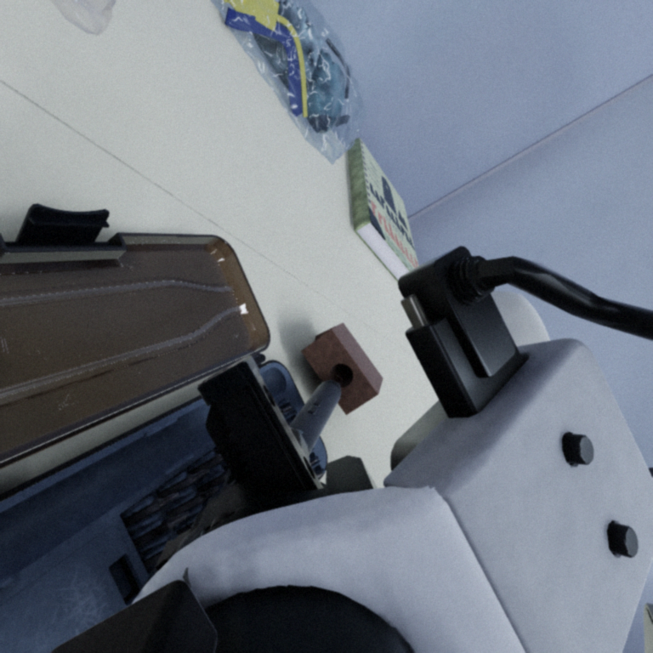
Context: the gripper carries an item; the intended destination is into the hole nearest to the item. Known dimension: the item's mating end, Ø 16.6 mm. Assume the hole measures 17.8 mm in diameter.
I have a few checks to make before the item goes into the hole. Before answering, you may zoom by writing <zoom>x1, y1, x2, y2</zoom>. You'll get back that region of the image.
<zoom>280, 350, 380, 450</zoom>
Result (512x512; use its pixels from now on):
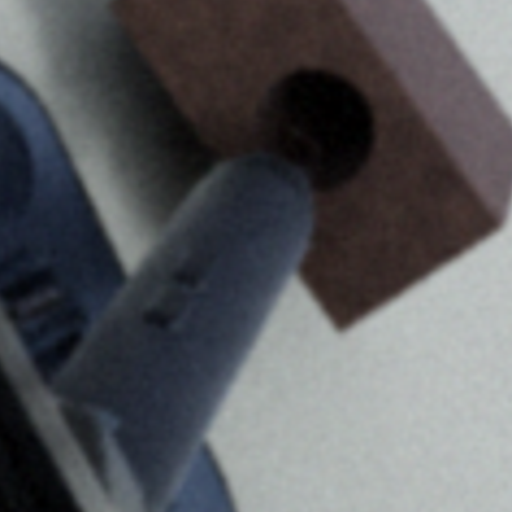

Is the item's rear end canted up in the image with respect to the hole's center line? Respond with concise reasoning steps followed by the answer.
Leading end at (290, 156)
50 mm back along its center line: (195, 306)
If it were straight, that would be at (206, 263)
The difference has a component of 44.3 px down in the image
At about 8.43 px/mm, that's 44.3 / 8.43 = 5.3 mm
Its rear end leans asin(5.3 / 50) = 6° that way, so its leading end points up in the image
Answer: No

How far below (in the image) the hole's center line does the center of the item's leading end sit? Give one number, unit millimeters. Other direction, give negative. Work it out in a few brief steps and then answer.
Leading end at (290, 156), hole at (313, 130)
Gap along the axis ≈ 1.9 mm
Pushed straight in, it lands at (292, 153)
Its miss has a component of 23.7 px down in the image
Scale that way ≈ 6.95 px/mm
Offset = 23.7 / 6.95 = 3.4 mm
Answer: 3.4

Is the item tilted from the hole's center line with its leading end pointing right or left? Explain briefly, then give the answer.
Leading end at (290, 156)
50 mm back along its center line: (195, 306)
If it were straight, that would be at (206, 263)
The difference has a component of 12.2 px left
At about 8.39 px/mm, that's 12.2 / 8.39 = 1.5 mm
Its rear end leans asin(1.5 / 50) = 2° that way, so its leading end points right
Answer: Right

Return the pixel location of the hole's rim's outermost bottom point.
(312, 192)

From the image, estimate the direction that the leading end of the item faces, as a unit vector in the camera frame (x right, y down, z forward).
[0.25, -0.21, 0.95]

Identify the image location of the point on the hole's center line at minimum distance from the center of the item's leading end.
(310, 133)
